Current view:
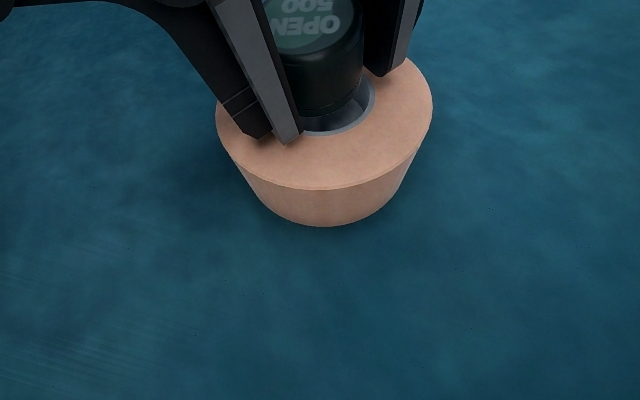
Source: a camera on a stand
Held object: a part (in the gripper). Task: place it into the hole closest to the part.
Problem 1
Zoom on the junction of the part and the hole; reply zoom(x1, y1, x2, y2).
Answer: zoom(220, 0, 460, 240)
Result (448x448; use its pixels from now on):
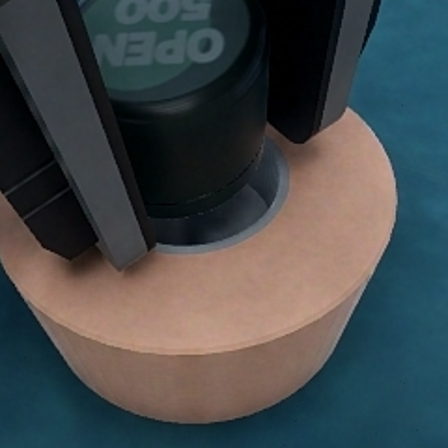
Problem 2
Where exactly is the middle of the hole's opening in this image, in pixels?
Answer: (188, 176)
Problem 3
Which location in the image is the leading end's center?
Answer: (175, 147)
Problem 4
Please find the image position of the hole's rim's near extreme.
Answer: (194, 245)
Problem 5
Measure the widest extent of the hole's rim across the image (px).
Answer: 180 px
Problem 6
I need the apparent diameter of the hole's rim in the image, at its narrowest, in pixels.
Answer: 126 px
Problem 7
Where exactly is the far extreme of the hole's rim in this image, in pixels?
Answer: (183, 119)
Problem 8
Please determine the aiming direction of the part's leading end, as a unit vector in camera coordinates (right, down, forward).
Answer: [0.11, 0.31, 0.95]
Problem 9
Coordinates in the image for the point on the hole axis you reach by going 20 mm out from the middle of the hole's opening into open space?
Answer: (180, 50)
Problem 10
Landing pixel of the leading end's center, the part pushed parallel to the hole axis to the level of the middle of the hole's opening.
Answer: (177, 164)
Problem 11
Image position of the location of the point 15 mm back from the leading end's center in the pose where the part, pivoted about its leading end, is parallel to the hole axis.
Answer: (167, 50)
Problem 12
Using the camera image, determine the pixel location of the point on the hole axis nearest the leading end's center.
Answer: (187, 159)
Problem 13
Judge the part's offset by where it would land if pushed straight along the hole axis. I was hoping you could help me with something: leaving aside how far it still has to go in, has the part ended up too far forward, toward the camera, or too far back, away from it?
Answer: back
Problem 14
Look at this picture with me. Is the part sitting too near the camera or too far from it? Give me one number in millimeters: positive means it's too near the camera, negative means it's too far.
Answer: -3 mm
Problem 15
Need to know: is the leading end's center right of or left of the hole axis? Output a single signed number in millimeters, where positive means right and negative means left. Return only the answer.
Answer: -2
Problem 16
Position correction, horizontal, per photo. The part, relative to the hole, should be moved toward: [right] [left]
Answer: Right
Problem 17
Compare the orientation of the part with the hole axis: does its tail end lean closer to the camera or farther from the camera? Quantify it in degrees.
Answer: Closer, 8 degrees
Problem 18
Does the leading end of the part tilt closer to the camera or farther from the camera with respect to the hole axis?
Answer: Farther
